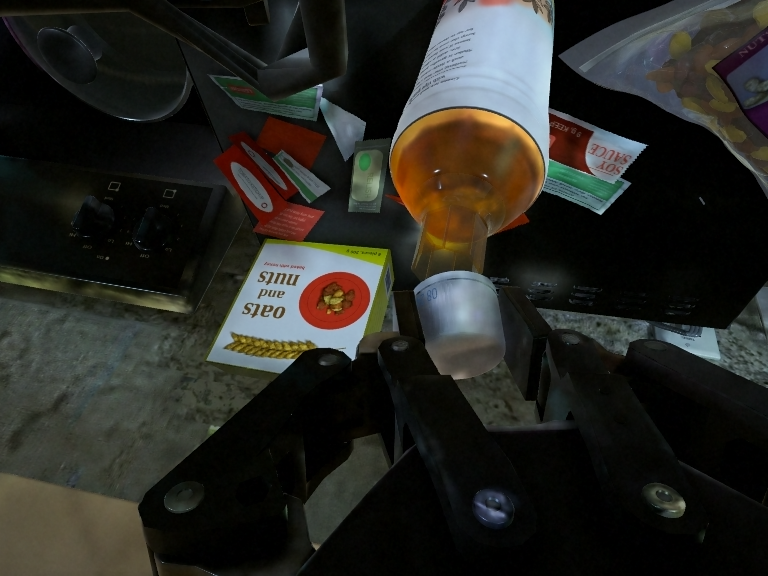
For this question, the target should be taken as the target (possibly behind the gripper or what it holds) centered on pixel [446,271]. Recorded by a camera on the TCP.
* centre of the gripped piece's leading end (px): (452, 299)
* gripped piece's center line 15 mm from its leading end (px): (457, 334)
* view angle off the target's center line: 49.9°
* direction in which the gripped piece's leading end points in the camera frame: [-0.02, -0.77, 0.64]
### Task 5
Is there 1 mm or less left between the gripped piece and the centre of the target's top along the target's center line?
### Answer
no
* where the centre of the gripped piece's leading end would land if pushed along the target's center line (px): (455, 282)
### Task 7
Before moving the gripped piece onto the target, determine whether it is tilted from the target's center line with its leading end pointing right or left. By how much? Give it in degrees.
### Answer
12.4° left
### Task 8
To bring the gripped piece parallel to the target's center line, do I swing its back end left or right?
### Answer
left
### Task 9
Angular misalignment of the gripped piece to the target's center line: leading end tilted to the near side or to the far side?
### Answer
far side
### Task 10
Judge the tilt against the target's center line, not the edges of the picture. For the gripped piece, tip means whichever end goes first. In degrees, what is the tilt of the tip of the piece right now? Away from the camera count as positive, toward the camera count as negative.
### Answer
+2.4°
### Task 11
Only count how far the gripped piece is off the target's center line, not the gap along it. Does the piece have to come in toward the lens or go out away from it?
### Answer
in
